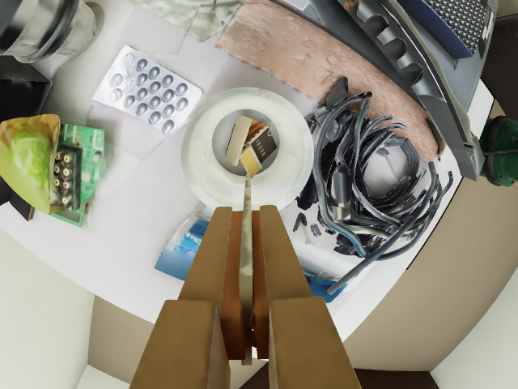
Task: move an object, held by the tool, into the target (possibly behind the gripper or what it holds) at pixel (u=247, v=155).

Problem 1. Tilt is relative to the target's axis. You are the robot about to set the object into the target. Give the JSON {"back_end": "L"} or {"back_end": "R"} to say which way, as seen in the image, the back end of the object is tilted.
{"back_end": "L"}

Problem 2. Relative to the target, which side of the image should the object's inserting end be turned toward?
Left

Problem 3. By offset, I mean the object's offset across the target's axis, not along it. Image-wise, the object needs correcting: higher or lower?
Higher
